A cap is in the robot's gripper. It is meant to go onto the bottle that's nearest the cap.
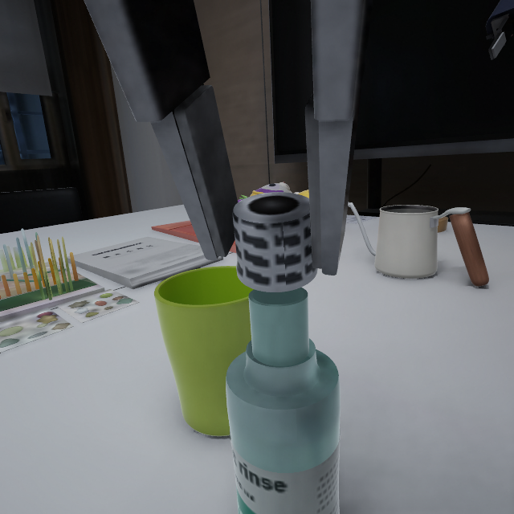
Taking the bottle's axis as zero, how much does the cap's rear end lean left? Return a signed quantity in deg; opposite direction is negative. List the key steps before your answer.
Bottom at (276, 268)
20 mm back along its center line: (273, 214)
If it were straight, that would be at (274, 210)
The difference has a component of 0.7 px left
At about 3.15 px/mm, that's 0.7 / 3.15 = 0.2 mm
Its rear end leans asin(0.2 / 20) = 1° that way, so its bottom points right
Answer: +1
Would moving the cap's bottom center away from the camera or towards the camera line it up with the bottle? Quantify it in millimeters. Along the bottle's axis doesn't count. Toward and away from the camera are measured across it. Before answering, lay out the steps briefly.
Bottom at (276, 268), bottle at (278, 294)
Gap along the axis ≈ 7.9 mm
Pushed straight on, it lands at (277, 290)
Its miss has a component of 3.7 px away from the camera
Scale that way ≈ 1.09 px/mm
Offset = 3.7 / 1.09 = 3.4 mm
Answer: Towards, 3.4 mm
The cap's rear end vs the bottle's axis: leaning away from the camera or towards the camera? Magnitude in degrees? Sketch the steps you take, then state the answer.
If it were straight, the cap would be seen about 72° from end-on
It's seen about 58° from end-on
Its rear end leans 72 - 58 = 14° towards the camera, so its bottom points away from the camera
Answer: Towards, 14°
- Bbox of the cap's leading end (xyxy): [237, 249, 317, 292]
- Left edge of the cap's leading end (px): (237, 270)
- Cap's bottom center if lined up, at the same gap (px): (277, 271)
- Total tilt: 14°
